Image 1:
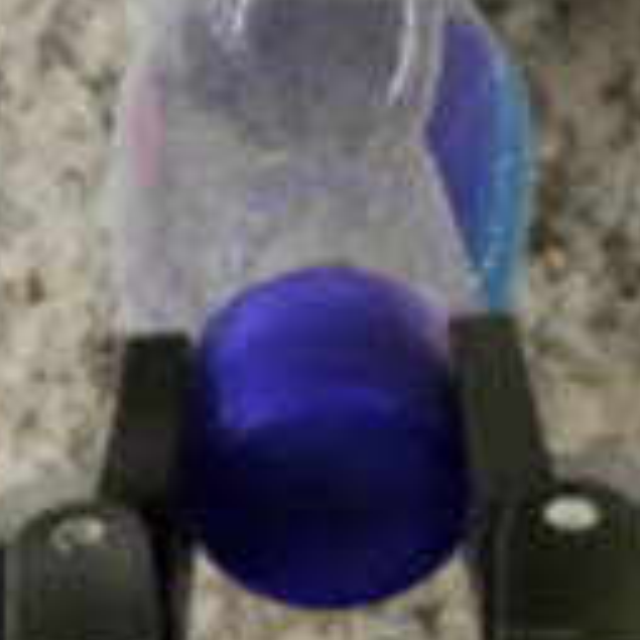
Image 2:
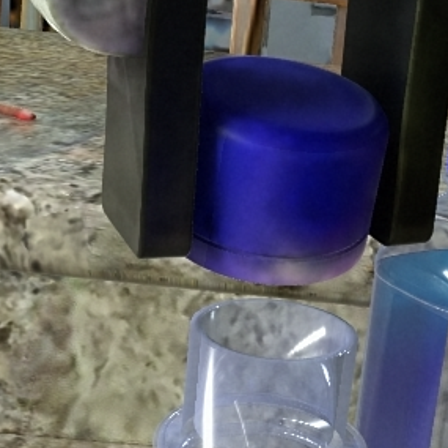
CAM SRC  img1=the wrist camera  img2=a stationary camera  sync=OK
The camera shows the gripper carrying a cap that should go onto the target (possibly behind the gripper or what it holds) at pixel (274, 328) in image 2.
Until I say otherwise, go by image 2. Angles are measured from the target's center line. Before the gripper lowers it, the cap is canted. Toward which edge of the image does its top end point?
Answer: Right
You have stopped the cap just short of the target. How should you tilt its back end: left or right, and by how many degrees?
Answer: Left, 4°
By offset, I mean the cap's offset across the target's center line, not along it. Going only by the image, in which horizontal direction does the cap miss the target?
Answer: Leftward
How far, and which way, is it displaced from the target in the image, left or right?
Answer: 3.4 mm left
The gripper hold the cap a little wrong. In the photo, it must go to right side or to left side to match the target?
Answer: Right side
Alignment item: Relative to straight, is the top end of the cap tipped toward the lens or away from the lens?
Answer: The top end is tipped 13° toward the lens.
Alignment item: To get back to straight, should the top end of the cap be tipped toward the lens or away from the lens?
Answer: The top end should be tipped 13° away from the lens.
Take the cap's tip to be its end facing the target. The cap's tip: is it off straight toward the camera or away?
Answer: Away, by 13°.
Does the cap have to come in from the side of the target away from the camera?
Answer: Yes
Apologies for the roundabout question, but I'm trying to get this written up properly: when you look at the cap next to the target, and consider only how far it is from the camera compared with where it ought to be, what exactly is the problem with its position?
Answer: It's too far from the camera
